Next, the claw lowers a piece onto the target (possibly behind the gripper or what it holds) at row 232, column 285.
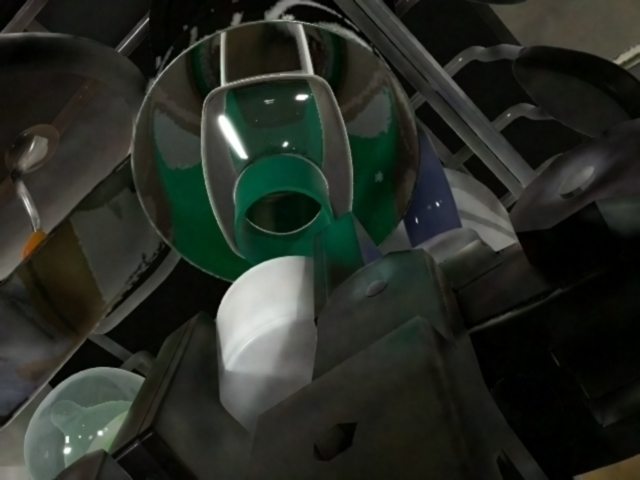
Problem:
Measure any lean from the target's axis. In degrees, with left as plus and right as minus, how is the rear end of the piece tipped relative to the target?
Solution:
-4°
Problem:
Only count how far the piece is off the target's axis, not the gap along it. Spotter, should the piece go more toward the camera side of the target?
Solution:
No
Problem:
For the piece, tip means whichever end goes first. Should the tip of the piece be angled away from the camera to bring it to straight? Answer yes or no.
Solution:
no
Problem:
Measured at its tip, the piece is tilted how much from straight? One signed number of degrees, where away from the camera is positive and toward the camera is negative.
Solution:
+6°
